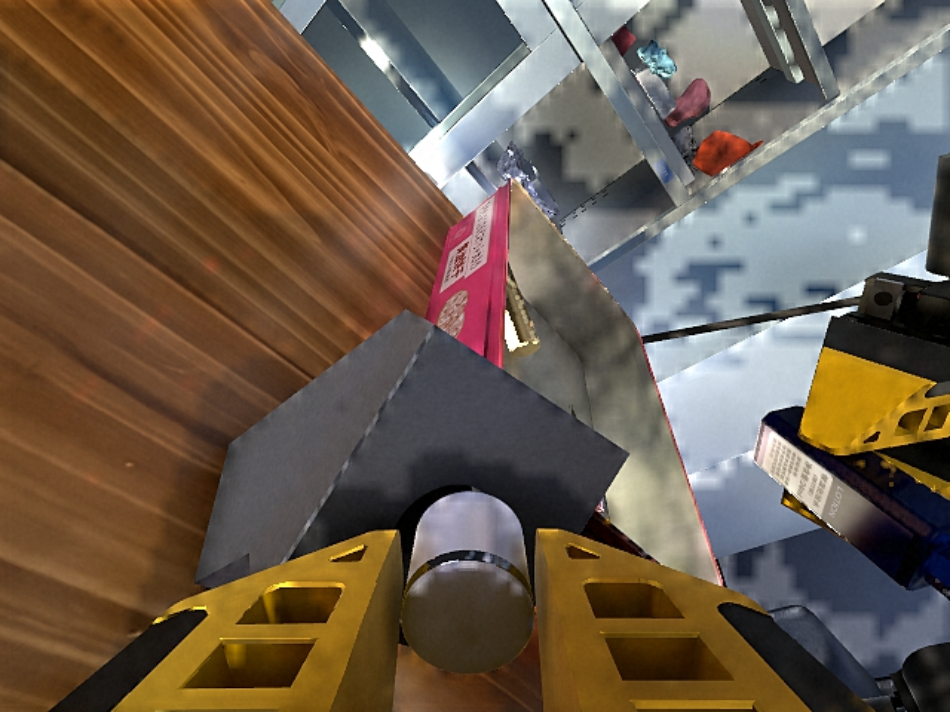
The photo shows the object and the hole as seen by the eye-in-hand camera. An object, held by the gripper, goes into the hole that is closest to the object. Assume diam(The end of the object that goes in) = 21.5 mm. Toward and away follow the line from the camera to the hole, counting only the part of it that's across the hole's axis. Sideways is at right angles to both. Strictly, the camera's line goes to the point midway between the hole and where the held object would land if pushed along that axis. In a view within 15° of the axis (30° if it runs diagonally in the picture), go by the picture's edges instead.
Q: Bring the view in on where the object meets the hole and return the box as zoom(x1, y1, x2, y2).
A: zoom(250, 370, 590, 710)
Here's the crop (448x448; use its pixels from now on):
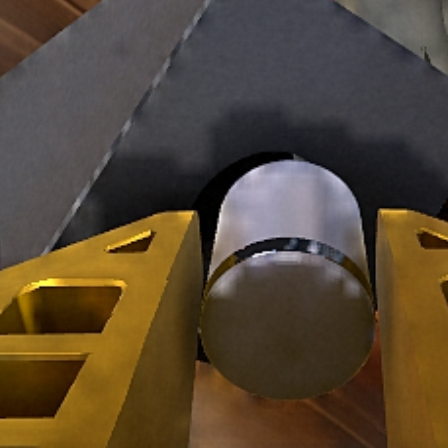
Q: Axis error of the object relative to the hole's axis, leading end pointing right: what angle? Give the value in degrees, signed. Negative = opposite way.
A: 22
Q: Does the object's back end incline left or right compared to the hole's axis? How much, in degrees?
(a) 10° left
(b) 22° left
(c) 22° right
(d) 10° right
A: b
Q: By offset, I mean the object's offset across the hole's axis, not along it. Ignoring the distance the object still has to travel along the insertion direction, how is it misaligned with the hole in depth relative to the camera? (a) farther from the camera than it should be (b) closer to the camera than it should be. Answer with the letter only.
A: b
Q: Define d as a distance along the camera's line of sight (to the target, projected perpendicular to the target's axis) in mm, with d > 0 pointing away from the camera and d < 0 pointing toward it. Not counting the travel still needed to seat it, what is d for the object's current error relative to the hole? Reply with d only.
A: -4
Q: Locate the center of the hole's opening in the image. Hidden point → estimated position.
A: [258, 220]
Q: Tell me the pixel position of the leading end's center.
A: [289, 219]
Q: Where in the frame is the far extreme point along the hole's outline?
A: [290, 266]
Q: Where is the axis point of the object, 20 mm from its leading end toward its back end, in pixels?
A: [288, 320]
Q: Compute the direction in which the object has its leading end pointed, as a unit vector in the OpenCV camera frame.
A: [0.00, -0.28, 0.96]
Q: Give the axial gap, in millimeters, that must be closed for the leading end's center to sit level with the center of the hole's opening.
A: 10 mm
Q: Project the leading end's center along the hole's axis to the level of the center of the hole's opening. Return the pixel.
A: [266, 187]
